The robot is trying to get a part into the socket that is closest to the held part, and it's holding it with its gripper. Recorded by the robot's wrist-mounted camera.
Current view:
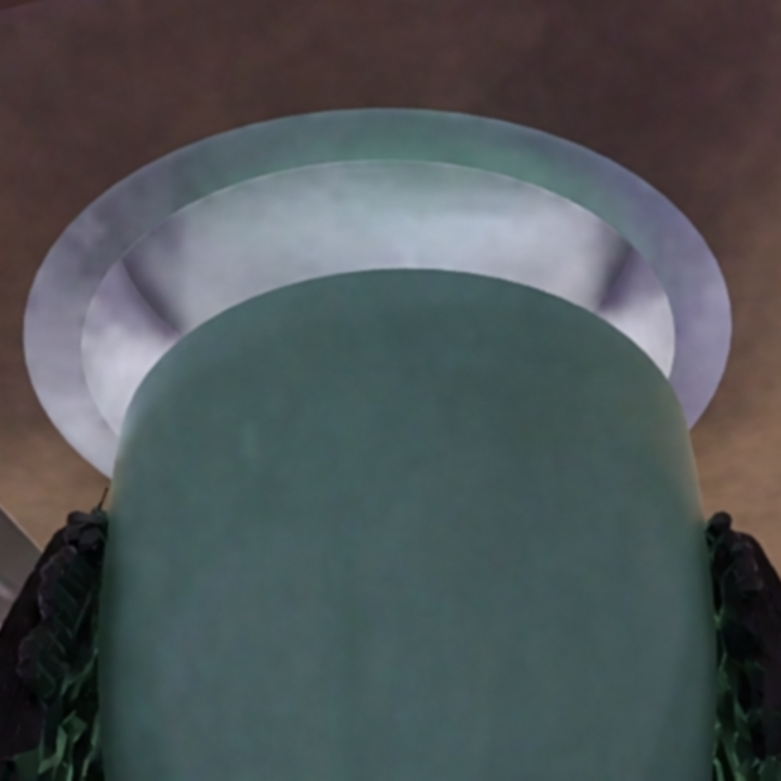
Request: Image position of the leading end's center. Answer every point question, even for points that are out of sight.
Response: (403, 480)
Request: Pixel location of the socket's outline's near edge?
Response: (371, 159)
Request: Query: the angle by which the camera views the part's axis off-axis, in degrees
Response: 51°
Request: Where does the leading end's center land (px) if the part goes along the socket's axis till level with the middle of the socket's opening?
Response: (400, 396)
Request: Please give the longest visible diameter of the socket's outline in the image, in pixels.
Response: 591 px
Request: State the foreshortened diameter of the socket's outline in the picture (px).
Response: 367 px
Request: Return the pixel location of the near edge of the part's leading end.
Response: (400, 266)
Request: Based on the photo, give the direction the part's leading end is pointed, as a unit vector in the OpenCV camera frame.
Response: [0.00, -0.61, 0.79]
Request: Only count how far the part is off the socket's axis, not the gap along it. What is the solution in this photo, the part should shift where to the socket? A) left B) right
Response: A
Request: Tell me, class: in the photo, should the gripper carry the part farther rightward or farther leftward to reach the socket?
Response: It should carry it farther leftward.
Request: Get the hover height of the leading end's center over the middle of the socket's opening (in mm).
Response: 11.1 mm
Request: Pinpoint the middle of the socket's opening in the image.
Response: (379, 376)
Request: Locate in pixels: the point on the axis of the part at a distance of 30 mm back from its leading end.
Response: (407, 758)
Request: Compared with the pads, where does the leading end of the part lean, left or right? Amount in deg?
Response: Left, 1°
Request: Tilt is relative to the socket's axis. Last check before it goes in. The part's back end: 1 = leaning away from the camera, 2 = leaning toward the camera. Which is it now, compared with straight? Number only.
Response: 2
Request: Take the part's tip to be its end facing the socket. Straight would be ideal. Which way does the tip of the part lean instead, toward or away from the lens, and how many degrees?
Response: Away from the lens, 7°
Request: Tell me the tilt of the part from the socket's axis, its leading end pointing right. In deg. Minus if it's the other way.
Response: 1
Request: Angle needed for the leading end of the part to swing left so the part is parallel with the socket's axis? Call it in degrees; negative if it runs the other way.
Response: 1
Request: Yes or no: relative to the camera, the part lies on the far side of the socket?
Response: Yes
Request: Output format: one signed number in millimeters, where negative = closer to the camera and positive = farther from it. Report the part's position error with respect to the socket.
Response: 3.8
